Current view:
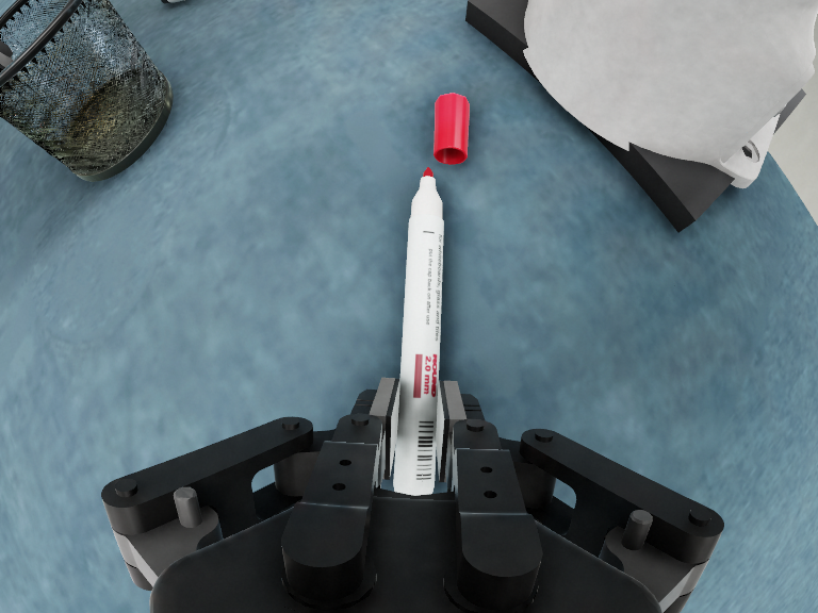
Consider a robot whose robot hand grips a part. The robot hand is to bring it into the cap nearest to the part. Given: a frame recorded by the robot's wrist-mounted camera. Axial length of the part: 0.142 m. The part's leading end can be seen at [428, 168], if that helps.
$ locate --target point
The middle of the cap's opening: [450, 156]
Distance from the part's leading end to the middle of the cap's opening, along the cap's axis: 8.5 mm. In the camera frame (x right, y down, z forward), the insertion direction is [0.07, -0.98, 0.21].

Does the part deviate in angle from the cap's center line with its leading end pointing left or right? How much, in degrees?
left, 1.4°
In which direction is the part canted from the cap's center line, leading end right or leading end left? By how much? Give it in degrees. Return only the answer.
left, 1.4°
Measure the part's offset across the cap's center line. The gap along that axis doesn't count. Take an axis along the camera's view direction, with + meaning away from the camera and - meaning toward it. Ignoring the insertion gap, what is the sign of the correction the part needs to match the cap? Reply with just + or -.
+
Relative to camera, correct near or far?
Far
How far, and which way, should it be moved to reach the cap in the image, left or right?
9.5 mm right
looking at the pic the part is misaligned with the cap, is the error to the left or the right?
to the left
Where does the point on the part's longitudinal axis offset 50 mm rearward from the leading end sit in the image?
[424, 275]
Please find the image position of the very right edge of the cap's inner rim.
[465, 157]
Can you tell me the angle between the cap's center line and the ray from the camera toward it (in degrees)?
57.4°
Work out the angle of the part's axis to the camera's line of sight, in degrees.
58.1°
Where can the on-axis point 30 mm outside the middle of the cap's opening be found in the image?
[447, 215]
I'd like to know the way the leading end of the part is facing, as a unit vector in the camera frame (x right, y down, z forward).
[0.05, -0.97, 0.23]
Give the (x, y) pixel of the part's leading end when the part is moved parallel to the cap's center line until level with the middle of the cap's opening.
[429, 152]
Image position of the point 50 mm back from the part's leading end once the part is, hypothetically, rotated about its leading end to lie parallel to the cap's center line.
[421, 276]
